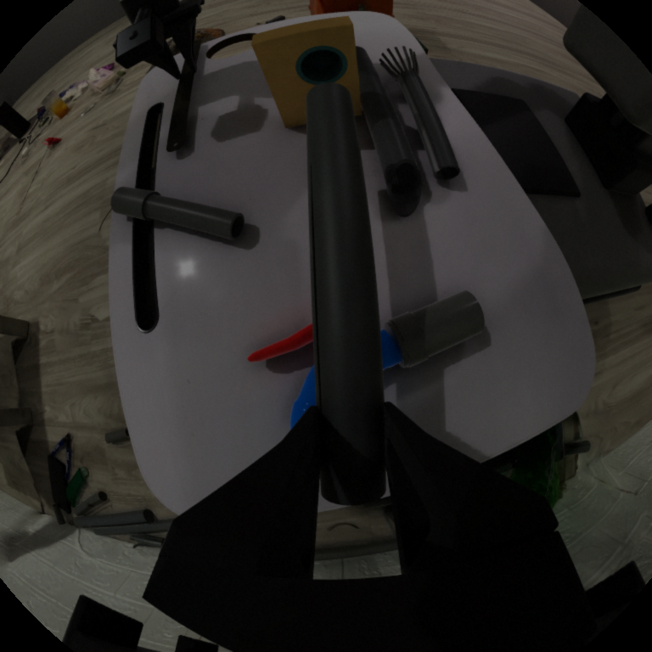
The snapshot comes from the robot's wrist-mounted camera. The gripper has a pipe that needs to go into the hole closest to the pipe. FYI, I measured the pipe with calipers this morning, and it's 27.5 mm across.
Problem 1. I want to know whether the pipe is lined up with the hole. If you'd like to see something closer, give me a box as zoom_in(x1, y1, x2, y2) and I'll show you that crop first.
zoom_in(160, 0, 420, 260)
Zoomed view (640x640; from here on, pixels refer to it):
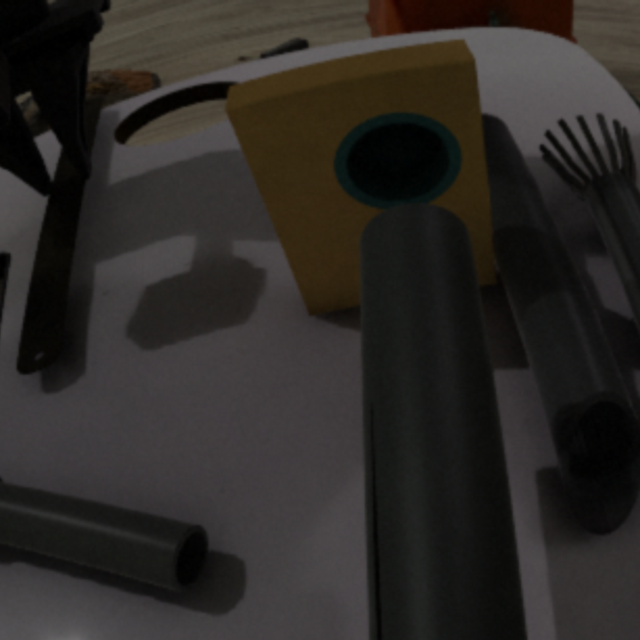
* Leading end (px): [415, 244]
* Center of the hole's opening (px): [398, 163]
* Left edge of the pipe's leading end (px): [360, 252]
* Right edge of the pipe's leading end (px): [470, 237]
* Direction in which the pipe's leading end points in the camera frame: [-0.05, -0.99, 0.13]
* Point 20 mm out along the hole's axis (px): [405, 192]
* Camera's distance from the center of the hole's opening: 24.6 cm
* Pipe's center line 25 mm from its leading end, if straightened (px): [427, 303]
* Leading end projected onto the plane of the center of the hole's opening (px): [392, 144]

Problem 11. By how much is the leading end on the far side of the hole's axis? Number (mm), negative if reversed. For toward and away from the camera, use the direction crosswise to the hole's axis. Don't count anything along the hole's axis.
-7.6

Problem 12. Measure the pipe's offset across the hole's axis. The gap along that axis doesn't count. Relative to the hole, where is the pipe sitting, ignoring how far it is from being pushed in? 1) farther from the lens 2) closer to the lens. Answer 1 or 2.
2

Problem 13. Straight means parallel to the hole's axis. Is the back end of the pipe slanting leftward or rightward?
It slants leftward.
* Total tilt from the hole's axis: 3°
